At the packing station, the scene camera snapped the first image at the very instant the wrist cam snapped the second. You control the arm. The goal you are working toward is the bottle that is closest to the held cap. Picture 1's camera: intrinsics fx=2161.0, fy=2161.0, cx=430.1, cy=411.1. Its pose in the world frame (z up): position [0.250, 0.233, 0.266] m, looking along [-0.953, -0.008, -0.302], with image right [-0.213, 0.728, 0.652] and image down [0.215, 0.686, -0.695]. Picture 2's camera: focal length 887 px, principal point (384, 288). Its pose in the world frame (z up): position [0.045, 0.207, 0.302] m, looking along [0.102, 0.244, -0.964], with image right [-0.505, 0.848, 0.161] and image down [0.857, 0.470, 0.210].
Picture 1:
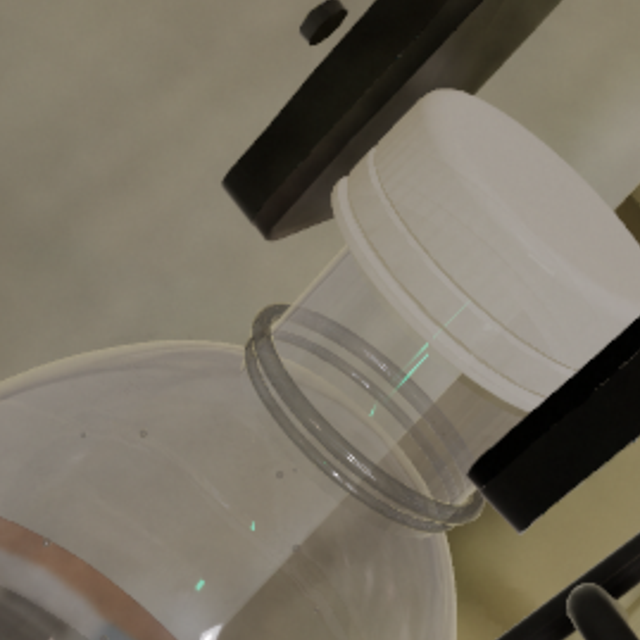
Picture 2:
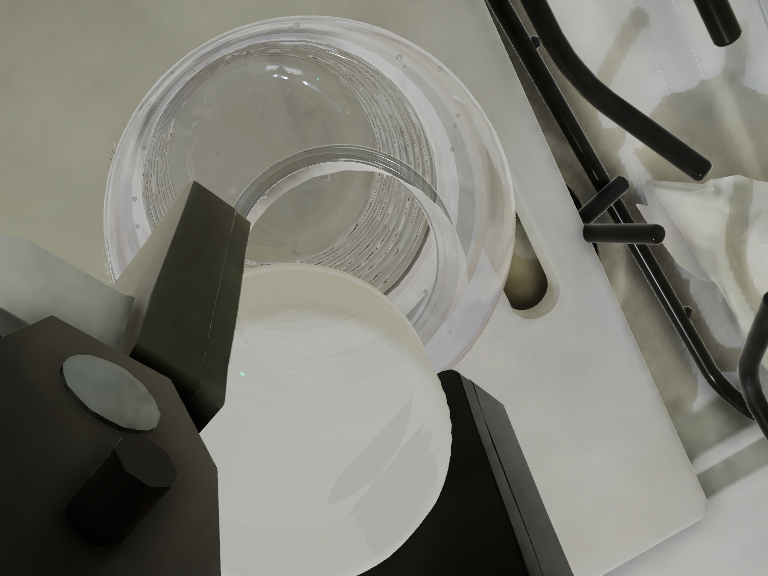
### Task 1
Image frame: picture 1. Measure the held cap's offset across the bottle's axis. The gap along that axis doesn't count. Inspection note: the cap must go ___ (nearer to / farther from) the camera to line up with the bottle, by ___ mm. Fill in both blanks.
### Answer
Farther from, 12 mm
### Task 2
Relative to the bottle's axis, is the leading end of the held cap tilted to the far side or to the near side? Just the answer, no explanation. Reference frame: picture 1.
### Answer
far side
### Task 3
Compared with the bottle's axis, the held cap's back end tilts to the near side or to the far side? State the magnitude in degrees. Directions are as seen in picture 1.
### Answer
near side, 3°
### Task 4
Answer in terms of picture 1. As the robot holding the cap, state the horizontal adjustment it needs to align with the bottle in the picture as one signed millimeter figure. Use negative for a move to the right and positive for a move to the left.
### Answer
-1 mm
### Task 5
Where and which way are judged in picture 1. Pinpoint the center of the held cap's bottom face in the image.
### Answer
(456, 296)
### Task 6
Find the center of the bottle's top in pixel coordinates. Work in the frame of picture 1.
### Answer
(376, 404)
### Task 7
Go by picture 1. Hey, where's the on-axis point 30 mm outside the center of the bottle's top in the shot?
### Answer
(589, 173)
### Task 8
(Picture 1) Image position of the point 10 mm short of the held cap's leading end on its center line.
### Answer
(534, 216)
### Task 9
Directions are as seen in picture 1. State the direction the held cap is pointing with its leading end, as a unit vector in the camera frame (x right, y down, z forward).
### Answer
[-0.66, 0.66, 0.35]
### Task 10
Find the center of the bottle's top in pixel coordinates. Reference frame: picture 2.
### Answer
(339, 270)
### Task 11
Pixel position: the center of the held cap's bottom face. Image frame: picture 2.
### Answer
(290, 401)
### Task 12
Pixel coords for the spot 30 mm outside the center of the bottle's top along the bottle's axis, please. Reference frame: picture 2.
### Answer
(380, 338)
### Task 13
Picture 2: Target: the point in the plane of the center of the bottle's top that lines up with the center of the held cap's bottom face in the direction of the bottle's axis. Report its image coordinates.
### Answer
(282, 355)
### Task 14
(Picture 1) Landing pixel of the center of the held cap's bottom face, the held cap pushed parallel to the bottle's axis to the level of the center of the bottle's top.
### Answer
(336, 426)
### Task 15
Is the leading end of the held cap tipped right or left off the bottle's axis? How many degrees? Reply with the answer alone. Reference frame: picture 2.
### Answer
0°
